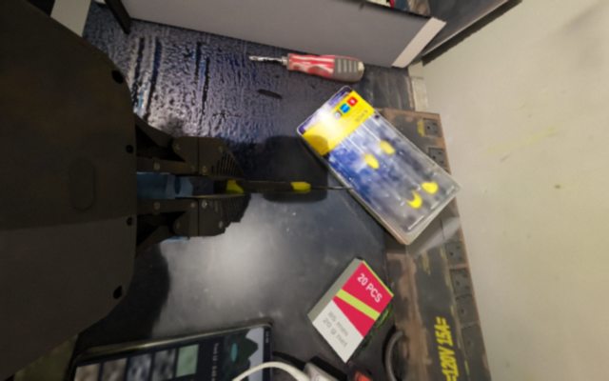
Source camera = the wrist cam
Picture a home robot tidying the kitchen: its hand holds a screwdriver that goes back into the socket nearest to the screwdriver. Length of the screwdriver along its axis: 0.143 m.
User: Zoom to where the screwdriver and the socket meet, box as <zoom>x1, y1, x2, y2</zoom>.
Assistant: <zoom>150, 100, 300, 250</zoom>
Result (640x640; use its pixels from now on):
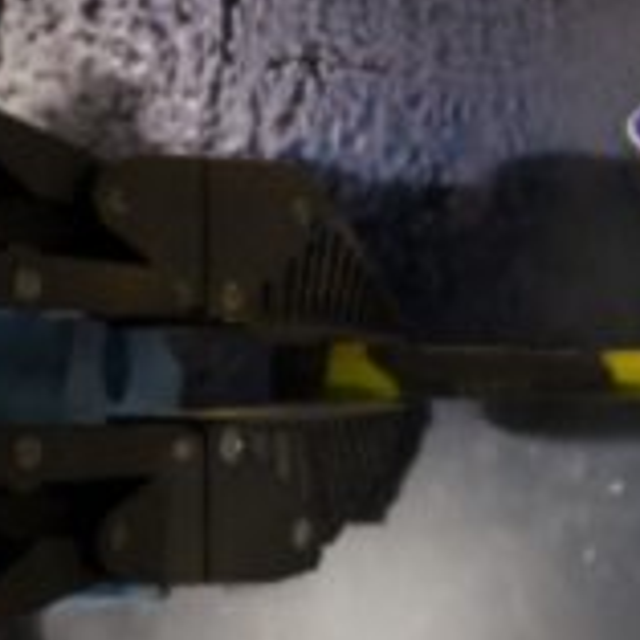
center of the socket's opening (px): (116, 364)
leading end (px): (278, 373)
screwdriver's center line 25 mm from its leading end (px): (390, 374)
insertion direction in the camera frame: [-0.97, 0.00, -0.25]
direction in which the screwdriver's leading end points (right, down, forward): [-0.99, -0.01, -0.14]
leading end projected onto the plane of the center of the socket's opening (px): (122, 372)

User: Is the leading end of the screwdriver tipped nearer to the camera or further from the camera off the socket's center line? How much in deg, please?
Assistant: 7° further

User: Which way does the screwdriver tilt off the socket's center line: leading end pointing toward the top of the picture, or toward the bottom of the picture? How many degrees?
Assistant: 0°

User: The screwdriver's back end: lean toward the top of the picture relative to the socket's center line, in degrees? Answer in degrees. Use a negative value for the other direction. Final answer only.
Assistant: 0

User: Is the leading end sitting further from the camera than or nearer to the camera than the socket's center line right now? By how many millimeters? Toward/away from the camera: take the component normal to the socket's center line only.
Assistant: Can't tell exactly from this view: probably between 1.0 mm further and 12.0 mm further. A closer look or another angle would help.
